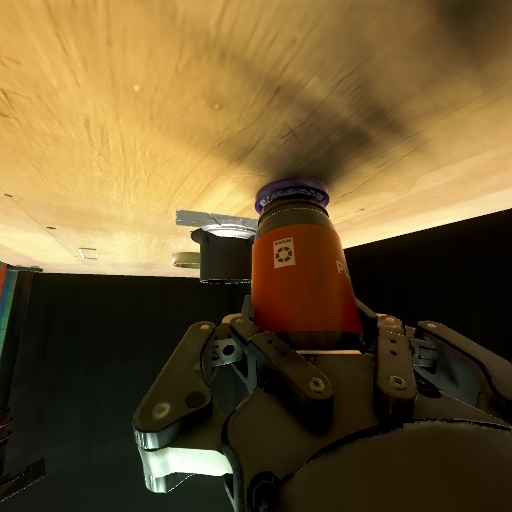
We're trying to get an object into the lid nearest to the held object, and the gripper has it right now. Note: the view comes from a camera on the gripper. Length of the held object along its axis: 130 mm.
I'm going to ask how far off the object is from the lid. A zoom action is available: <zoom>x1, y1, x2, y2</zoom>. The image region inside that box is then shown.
<zoom>180, 180, 410, 410</zoom>
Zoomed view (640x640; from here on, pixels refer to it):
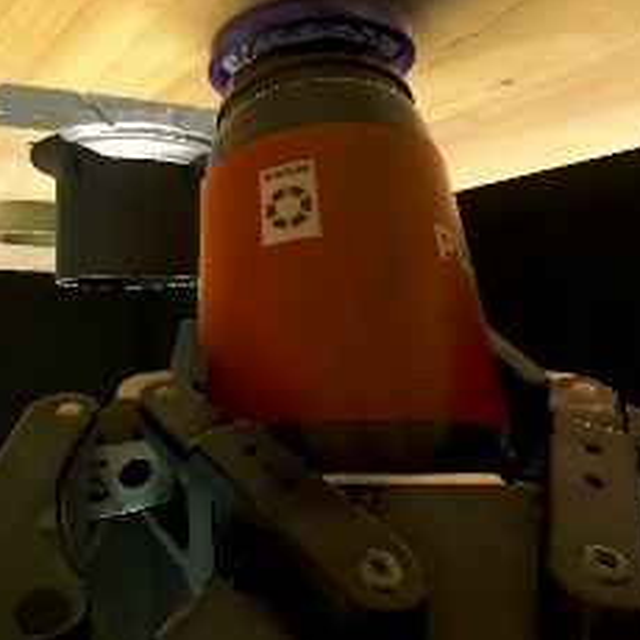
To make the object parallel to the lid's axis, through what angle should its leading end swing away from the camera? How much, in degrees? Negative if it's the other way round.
-17
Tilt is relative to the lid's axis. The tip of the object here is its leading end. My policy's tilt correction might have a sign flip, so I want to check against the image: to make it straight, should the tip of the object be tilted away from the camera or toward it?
The tip should be tilted toward the camera.
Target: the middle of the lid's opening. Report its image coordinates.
(308, 71)
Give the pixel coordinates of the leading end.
(310, 102)
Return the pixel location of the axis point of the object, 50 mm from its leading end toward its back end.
(325, 239)
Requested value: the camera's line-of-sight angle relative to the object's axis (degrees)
51 deg
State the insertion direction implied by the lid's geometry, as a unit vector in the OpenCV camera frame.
[-0.02, -0.98, 0.20]
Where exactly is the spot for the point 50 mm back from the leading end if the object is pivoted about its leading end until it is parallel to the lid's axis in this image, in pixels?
(320, 253)
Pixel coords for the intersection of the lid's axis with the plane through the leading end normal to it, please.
(310, 100)
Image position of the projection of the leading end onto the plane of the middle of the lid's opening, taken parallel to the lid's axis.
(308, 73)
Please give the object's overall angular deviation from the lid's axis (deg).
17 deg
